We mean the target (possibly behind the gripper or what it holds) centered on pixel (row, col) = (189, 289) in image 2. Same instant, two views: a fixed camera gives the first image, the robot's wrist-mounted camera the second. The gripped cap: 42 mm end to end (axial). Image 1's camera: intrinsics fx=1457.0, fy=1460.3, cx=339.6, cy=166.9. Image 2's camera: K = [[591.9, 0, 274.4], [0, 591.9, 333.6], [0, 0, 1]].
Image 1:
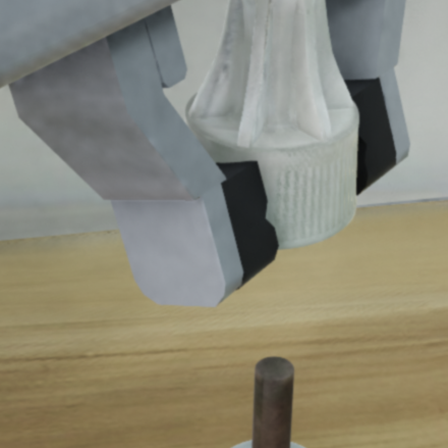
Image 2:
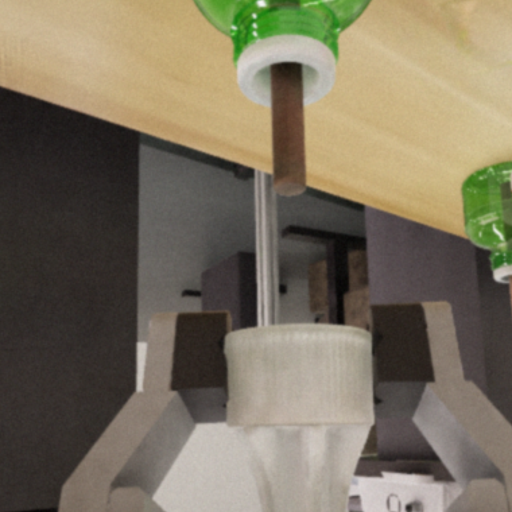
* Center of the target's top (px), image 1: (274, 367)
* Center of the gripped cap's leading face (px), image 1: (268, 205)
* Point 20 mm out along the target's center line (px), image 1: (279, 270)
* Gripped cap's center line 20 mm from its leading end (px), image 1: (272, 94)
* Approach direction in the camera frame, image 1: [-0.06, 0.87, 0.48]
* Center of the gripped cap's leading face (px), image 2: (296, 336)
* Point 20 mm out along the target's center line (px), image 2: (292, 284)
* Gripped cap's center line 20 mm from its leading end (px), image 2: (300, 441)
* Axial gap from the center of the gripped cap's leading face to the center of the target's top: 31 mm
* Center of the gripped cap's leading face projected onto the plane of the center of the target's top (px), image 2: (291, 183)
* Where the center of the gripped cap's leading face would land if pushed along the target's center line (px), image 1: (261, 359)
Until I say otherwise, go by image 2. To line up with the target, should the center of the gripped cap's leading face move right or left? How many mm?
0 mm
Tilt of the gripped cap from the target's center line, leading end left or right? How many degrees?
0 degrees
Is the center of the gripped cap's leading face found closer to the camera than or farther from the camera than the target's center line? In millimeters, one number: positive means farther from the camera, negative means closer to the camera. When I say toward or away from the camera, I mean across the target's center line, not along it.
-3
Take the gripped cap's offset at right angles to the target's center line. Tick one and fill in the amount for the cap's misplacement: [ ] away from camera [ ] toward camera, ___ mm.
Toward camera, 3 mm
